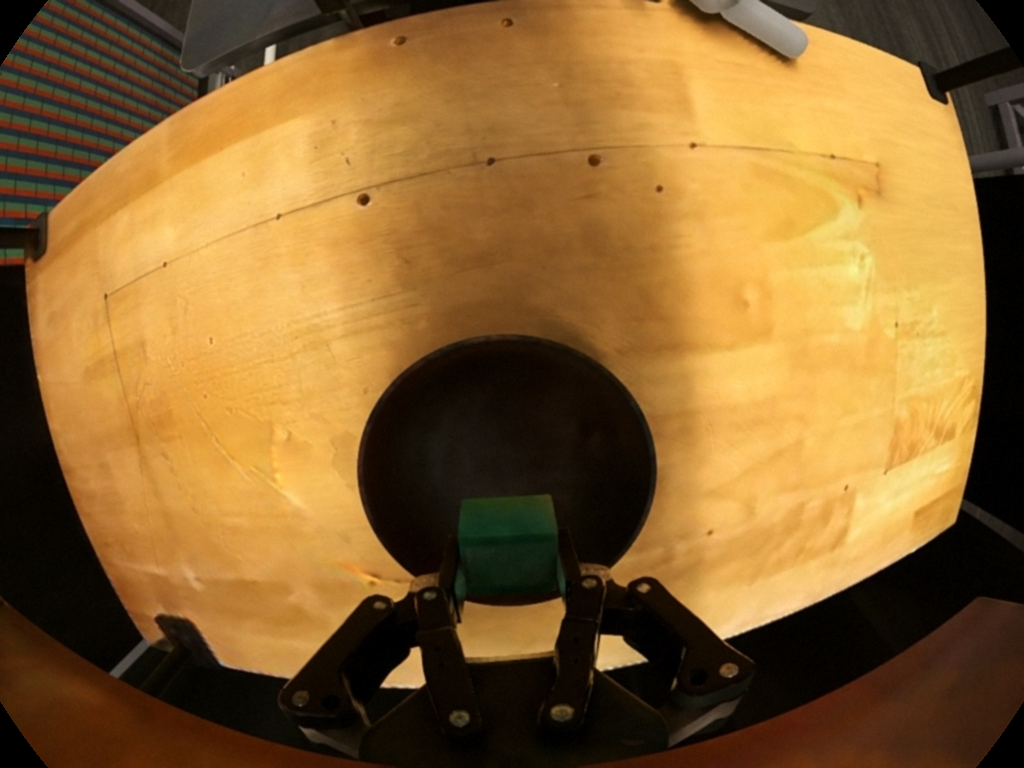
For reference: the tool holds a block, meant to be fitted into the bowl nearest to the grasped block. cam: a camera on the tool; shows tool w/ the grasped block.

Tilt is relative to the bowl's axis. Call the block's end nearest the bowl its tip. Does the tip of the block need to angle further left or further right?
Further right
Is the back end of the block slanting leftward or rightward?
It slants rightward.
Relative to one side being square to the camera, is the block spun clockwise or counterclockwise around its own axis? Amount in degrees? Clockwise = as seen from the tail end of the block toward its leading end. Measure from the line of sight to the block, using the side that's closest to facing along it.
1 degree counterclockwise
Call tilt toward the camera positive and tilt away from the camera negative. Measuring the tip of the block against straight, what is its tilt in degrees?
+9°
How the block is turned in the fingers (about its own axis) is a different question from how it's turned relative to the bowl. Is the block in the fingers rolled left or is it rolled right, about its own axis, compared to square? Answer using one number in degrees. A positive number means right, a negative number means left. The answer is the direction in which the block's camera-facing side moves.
2
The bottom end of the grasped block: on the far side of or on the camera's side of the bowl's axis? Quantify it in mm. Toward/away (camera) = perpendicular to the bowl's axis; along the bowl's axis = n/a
1 mm to the far side
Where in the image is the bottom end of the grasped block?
(508, 527)
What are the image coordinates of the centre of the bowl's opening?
(506, 491)
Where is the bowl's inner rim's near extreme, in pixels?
(508, 340)
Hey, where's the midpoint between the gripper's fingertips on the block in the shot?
(509, 545)
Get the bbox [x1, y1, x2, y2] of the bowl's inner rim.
[362, 341, 651, 603]
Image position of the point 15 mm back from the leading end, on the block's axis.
(509, 549)
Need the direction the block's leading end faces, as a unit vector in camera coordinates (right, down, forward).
[-0.04, -0.35, 0.94]
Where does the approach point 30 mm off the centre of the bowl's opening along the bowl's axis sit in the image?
(506, 519)
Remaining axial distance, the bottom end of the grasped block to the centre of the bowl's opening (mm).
36 mm
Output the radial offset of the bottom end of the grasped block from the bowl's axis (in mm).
1
